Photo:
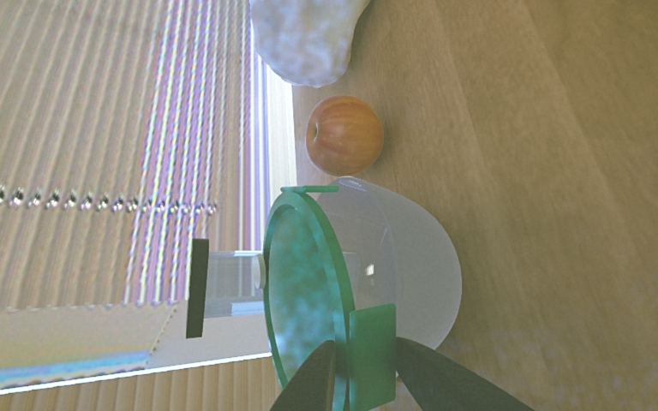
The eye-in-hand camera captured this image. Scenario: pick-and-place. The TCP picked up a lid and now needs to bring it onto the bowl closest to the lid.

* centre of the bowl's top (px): (335, 276)
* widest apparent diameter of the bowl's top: 219 px
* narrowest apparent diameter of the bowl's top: 96 px
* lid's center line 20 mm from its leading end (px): (295, 304)
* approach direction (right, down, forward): [0.91, 0.07, 0.42]
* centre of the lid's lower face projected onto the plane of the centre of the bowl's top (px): (337, 298)
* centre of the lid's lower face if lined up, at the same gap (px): (323, 277)
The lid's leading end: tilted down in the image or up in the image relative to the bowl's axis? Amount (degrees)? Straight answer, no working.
5.6° up
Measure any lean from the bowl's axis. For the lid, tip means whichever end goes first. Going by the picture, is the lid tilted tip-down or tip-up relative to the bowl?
tip-up
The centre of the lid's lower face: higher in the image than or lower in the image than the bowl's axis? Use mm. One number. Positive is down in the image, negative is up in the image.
13.9
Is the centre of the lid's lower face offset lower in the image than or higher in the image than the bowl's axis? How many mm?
13.9 mm lower
